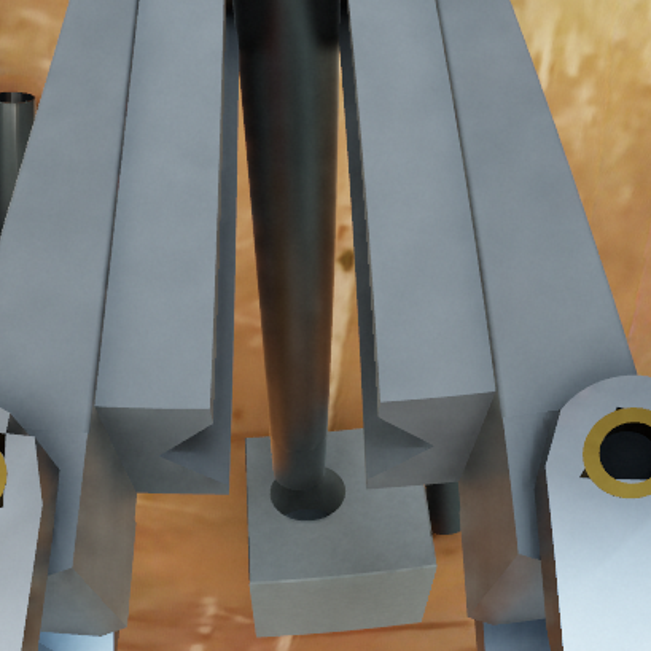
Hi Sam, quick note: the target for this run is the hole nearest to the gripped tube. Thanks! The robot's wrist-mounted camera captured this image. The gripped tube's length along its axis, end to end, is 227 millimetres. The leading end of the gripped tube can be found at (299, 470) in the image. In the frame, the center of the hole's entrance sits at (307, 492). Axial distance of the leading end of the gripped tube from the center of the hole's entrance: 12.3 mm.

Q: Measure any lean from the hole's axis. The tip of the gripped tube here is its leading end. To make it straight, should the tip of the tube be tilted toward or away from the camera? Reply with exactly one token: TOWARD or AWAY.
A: TOWARD

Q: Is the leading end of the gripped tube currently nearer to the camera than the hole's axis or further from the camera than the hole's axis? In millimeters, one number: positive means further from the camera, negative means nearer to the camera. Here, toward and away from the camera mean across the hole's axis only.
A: 0
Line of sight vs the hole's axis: 25°
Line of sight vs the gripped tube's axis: 18°
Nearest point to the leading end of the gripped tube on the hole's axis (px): (307, 470)
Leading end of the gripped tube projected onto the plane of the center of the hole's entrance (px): (299, 492)
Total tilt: 9°
